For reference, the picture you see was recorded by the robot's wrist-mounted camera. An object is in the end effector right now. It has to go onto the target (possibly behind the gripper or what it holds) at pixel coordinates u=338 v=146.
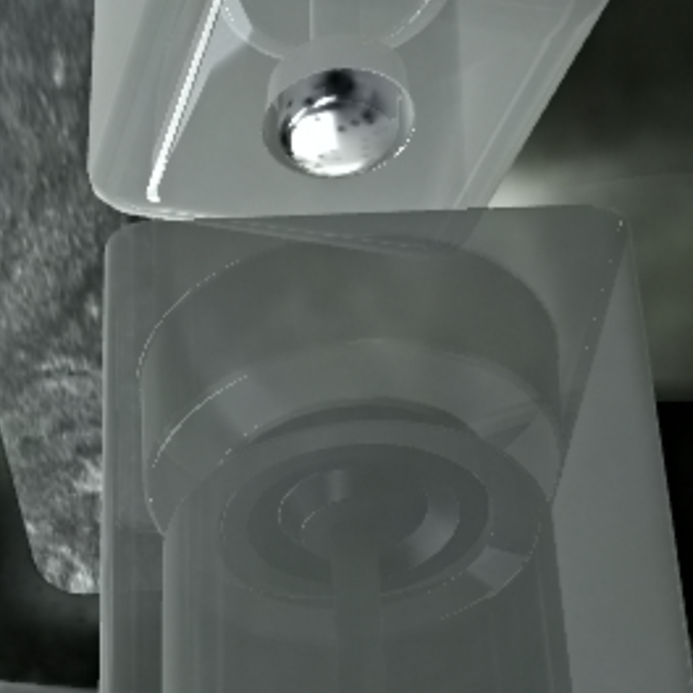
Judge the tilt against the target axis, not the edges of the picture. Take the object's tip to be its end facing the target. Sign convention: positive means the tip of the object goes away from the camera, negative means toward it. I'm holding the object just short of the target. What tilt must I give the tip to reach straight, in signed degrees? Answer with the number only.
-4
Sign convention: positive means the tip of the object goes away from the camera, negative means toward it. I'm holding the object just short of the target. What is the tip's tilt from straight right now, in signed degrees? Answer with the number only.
4
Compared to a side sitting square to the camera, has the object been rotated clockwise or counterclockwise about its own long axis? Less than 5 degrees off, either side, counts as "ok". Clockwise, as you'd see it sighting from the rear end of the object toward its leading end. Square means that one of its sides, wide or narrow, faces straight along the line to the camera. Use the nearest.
Clockwise
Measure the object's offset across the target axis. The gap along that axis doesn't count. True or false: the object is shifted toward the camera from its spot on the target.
True
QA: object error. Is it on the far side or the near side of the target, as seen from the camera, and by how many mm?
Near side, 4.4 mm
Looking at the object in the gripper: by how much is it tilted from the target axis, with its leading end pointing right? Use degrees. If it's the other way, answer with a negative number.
-2
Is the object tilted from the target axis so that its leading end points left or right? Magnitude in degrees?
Left, 2 degrees
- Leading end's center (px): (344, 381)
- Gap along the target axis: 34.2 mm
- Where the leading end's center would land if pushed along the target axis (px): (340, 116)
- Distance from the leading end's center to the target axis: 4.5 mm
